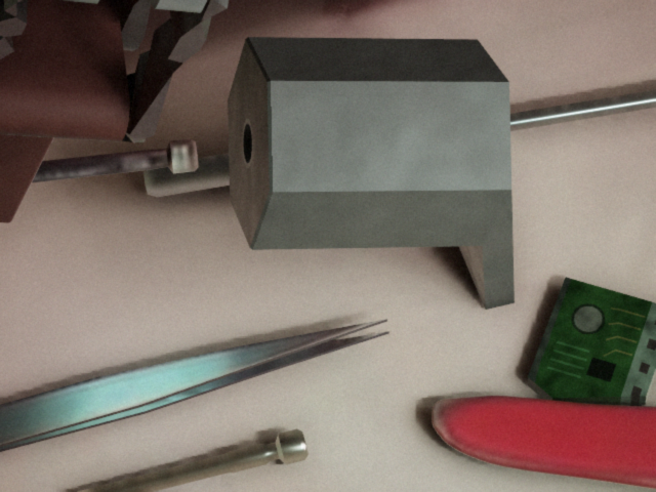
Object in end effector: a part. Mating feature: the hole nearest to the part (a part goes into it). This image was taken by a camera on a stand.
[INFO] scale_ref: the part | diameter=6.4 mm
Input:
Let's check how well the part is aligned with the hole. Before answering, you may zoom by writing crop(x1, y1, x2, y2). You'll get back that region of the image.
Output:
crop(0, 0, 300, 300)
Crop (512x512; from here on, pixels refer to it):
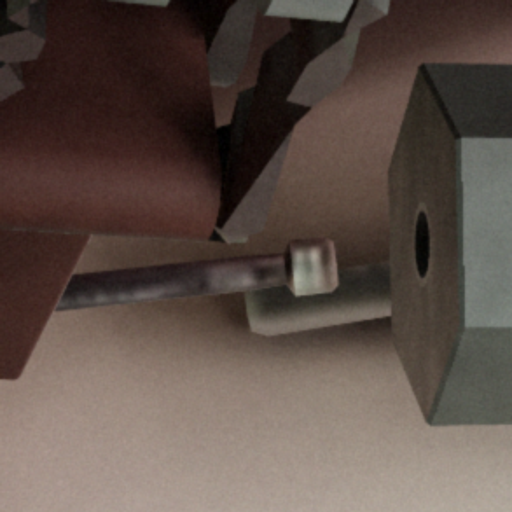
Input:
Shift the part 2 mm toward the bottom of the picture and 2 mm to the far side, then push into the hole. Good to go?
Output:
No. That move goes the wrong way. Tilt the part's rear end 6 degrees toward the top of the picture and 9 degrees to the near side, pivoting on its leading end. Shift the part 2 mm toward the top of the picture and 2 mm to the far side. Then guide it straight in.
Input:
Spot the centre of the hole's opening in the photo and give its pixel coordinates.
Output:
(422, 244)
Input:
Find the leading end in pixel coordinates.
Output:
(335, 263)
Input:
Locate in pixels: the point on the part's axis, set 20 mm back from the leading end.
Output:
(160, 282)
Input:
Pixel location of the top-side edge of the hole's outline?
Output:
(421, 210)
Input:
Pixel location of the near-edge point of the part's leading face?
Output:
(336, 263)
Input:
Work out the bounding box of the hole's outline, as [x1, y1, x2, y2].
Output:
[414, 210, 429, 278]
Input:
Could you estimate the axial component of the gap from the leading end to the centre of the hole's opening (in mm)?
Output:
10
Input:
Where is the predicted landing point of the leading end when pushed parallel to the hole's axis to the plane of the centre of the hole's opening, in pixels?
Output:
(425, 262)
